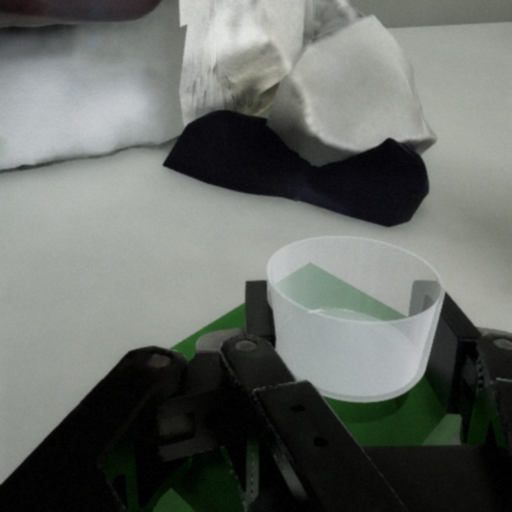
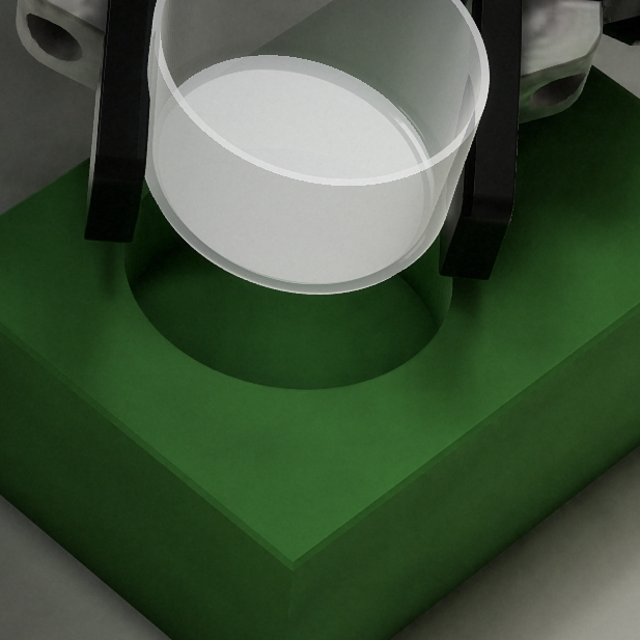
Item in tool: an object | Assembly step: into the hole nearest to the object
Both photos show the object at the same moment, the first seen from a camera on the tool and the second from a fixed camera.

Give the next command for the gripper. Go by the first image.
Tilt the object's back end 6.0 degrees right and 3.6 degrees towards the camera, pivoting on its leading end. Move the object 2 mm left and 7 mm away from the camera. Then slide it straight in.

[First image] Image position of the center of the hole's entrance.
[334, 362]

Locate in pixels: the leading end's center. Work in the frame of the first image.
[344, 353]

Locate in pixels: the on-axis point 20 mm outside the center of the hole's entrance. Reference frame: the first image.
[346, 312]

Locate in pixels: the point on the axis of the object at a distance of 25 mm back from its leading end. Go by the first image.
[352, 279]

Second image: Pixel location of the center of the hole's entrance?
[288, 265]

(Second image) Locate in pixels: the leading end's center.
[292, 176]

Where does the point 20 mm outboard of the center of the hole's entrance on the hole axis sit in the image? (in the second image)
[297, 165]

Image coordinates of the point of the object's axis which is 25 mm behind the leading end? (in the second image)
[318, 61]

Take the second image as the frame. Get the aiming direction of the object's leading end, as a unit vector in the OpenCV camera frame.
[-0.18, 0.59, 0.79]

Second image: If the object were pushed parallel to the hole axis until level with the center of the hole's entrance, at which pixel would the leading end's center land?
[287, 228]

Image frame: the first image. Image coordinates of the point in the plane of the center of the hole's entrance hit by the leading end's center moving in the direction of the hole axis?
[338, 379]
